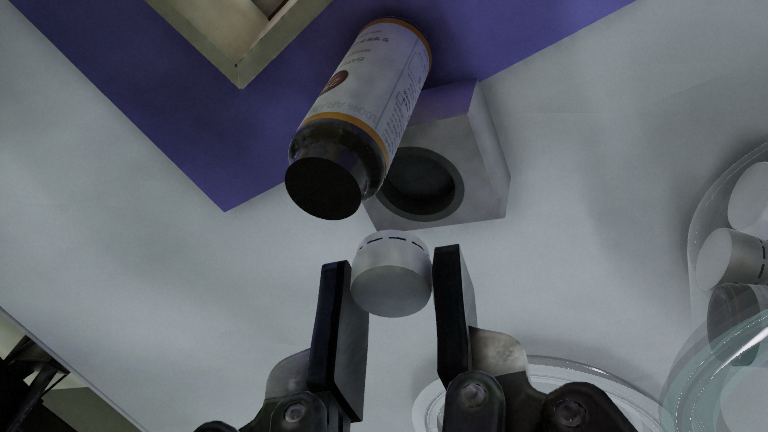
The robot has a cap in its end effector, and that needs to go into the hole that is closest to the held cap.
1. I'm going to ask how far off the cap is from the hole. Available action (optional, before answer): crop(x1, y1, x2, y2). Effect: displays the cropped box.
crop(290, 80, 570, 360)
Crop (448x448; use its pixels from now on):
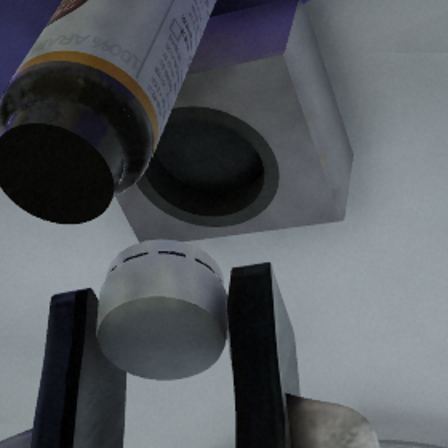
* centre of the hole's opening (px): (202, 169)
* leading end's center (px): (165, 282)
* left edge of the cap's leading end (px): (106, 270)
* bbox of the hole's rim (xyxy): [143, 119, 264, 216]
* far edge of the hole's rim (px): (188, 212)
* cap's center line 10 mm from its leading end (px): (162, 325)
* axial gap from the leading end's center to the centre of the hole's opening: 34.6 mm
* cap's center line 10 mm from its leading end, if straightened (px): (150, 324)
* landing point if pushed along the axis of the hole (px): (205, 160)
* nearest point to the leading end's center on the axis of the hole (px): (162, 291)

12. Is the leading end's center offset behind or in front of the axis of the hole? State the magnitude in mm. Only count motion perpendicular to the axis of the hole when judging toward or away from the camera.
in front, 2.6 mm

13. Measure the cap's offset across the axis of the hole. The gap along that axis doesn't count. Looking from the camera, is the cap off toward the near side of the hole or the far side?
Near side

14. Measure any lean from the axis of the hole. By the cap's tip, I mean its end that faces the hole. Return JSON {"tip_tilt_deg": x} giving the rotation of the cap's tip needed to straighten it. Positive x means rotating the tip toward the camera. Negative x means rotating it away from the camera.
{"tip_tilt_deg": 3.1}

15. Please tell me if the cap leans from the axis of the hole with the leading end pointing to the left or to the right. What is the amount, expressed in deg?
left, 10.3°

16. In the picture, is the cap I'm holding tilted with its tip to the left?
Yes
